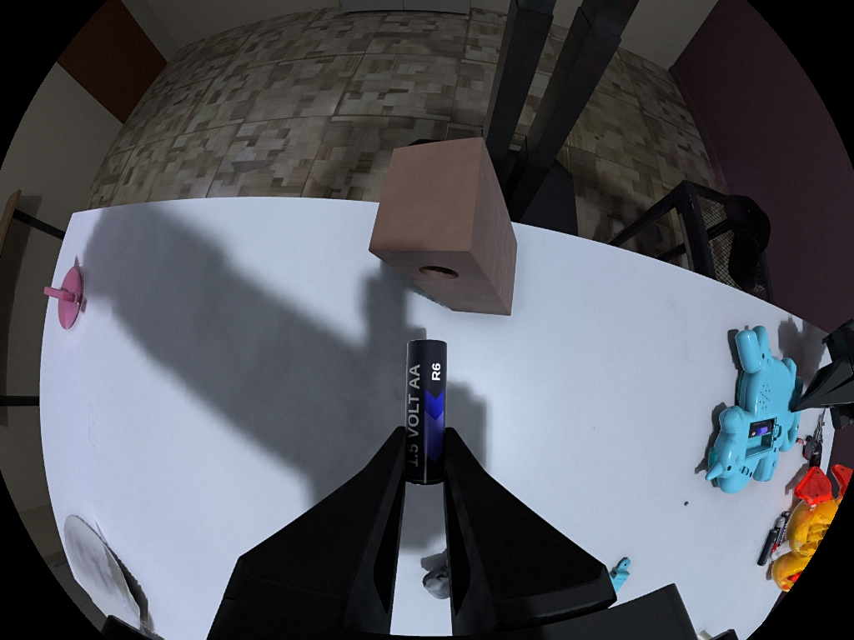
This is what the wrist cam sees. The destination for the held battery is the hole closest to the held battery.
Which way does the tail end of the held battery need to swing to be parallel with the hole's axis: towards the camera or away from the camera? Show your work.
If it were straight, the held battery would be seen about 86° from end-on
It's seen about 80° from end-on
Its tail end leans 86 - 80 = 6° towards the camera, so its leading end points away from the camera
Answer: Away
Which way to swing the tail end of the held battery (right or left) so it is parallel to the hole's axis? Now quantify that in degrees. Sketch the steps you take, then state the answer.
Leading end at (427, 341)
50 mm back along its center line: (424, 482)
If it were straight, that would be at (405, 476)
The difference has a component of 19.1 px right
At about 2.82 px/mm, that's 19.1 / 2.82 = 6.8 mm
Its tail end leans asin(6.8 / 50) = 8° that way, so its leading end points left
Answer: Left, 8°
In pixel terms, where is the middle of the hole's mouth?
(438, 272)
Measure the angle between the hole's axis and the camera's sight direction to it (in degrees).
73°
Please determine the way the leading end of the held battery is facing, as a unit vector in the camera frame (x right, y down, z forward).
[0.02, -0.97, 0.24]
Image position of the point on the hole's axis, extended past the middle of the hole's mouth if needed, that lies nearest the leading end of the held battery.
(427, 342)
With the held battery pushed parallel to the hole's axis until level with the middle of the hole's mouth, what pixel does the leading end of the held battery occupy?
(438, 272)
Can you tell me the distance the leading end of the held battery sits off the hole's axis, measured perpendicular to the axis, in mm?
0.3 mm
